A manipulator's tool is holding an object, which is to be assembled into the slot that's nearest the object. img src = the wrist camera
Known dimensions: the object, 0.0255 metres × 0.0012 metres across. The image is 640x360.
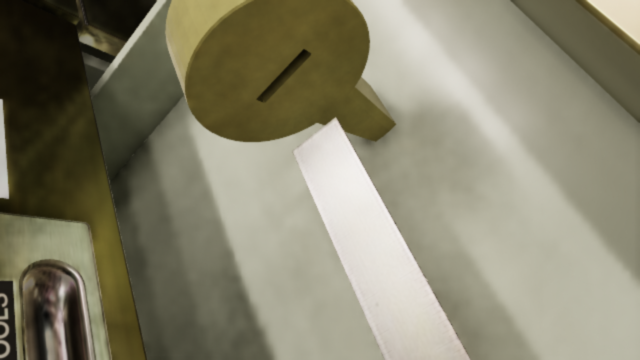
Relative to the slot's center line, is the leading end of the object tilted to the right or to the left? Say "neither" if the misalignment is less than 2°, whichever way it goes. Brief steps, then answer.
Leading end at (314, 134)
50 mm back along its center line: (359, 225)
If it were straight, that would be at (363, 227)
The difference has a component of 3.1 px to the left
At about 2.59 px/mm, that's 3.1 / 2.59 = 1.2 mm
Its back end leans asin(1.2 / 50) = 1° that way, so its leading end points to the right
So: neither
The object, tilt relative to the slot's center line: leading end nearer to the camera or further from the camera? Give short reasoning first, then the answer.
Leading end at (314, 134)
50 mm back along its center line: (359, 225)
If it were straight, that would be at (363, 227)
The difference has a component of 3.9 px nearer to the camera
At about 0.97 px/mm, that's 3.9 / 0.97 = 4.0 mm
Its back end leans asin(4.0 / 50) = 5° that way, so its leading end points further from the camera
So: Further
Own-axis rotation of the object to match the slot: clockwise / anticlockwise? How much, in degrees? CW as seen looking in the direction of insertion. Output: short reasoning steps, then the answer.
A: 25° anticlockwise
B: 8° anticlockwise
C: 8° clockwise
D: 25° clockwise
Across its leading end, its midline runs from (292, 151) to (336, 117)
Matched to the slot, that would run from (295, 152) to (334, 115)
So it's rolled about 8° clockwise
So: B
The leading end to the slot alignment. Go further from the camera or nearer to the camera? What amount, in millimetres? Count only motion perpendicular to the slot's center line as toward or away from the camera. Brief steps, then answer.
Leading end at (314, 134), slot at (283, 77)
Gap along the axis ≈ 13.9 mm
Pushed straight in, it lands at (302, 112)
Its miss has a component of 40.2 px further from the camera
Scale that way ≈ 1.52 px/mm
Offset = 40.2 / 1.52 = 26.4 mm
So: Nearer, 26.4 mm
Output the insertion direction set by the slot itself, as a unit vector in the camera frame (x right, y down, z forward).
[-0.39, -0.78, 0.49]
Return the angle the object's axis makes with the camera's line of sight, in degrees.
50°
